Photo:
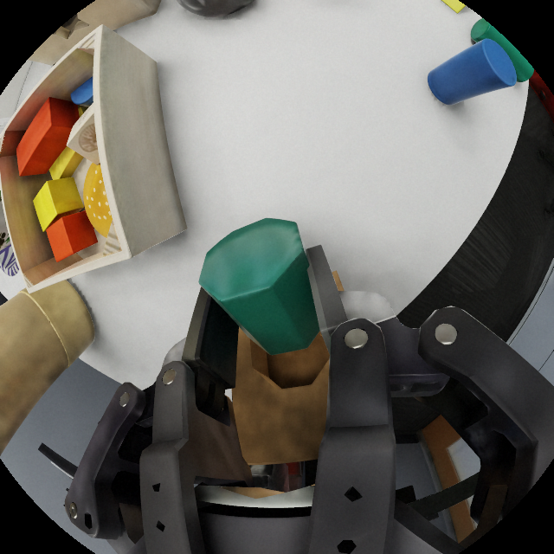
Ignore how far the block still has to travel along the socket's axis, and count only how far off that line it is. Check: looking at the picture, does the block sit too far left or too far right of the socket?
Too far right
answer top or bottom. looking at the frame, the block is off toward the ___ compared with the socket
top
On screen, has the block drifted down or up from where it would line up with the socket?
Up
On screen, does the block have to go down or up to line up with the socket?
Down
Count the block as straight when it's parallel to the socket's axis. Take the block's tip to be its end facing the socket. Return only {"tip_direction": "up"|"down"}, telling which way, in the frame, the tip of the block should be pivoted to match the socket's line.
{"tip_direction": "up"}
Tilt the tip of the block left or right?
Left
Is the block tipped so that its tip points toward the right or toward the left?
Its tip points toward the right.
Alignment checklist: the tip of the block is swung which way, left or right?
right
